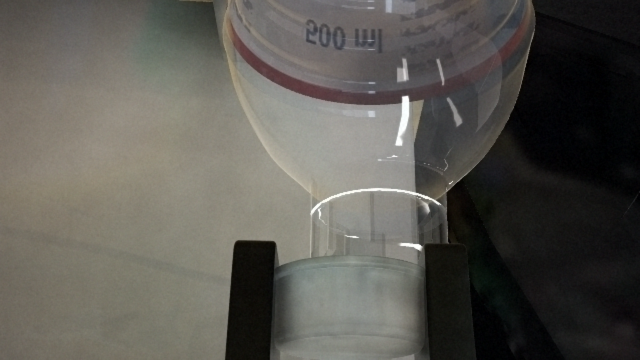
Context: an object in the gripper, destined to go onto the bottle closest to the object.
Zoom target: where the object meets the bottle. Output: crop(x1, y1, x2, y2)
crop(200, 90, 470, 360)
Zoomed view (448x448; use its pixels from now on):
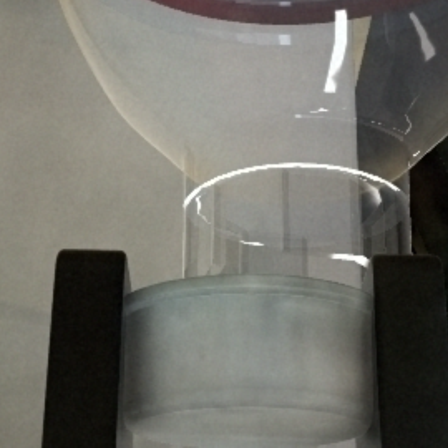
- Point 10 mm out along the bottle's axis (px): (298, 373)
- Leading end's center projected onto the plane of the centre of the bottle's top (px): (248, 277)
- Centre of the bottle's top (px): (296, 283)
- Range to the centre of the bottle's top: 13.4 cm
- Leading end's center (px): (248, 313)
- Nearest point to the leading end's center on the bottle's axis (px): (297, 318)

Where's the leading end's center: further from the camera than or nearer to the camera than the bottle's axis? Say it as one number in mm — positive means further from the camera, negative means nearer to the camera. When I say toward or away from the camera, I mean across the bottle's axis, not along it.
-1.9
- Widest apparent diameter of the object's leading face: 274 px
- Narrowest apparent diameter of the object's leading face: 74 px
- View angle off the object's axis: 74.4°
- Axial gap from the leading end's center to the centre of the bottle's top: 4.1 mm
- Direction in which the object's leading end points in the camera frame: [0.01, -0.92, 0.40]

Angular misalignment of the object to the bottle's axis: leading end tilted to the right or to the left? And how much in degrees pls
0.6° left
